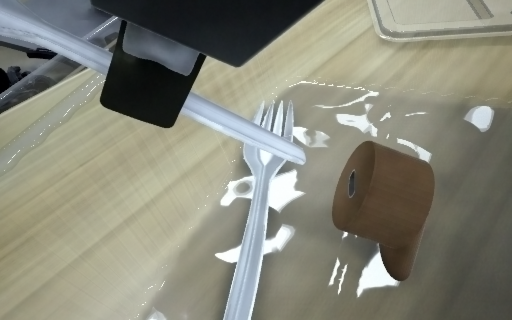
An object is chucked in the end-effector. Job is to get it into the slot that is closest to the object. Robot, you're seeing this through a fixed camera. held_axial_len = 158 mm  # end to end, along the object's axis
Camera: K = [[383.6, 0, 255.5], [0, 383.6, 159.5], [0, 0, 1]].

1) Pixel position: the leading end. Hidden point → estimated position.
(304, 157)

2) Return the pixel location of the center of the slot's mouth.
(351, 184)

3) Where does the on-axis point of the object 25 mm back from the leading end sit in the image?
(246, 132)

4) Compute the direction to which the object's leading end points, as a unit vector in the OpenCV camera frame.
[0.84, 0.34, 0.43]

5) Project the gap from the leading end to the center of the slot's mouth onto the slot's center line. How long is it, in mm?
20 mm

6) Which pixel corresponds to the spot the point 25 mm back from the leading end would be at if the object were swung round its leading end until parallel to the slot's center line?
(240, 134)

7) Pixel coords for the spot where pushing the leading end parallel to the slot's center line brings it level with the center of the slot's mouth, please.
(354, 175)

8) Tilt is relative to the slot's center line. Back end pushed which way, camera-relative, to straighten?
Away from the camera.

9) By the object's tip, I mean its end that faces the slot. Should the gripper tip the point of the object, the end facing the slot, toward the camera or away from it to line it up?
Toward the camera

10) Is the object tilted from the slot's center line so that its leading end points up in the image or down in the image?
down

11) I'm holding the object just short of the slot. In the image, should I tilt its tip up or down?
Up

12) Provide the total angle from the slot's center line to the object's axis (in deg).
21
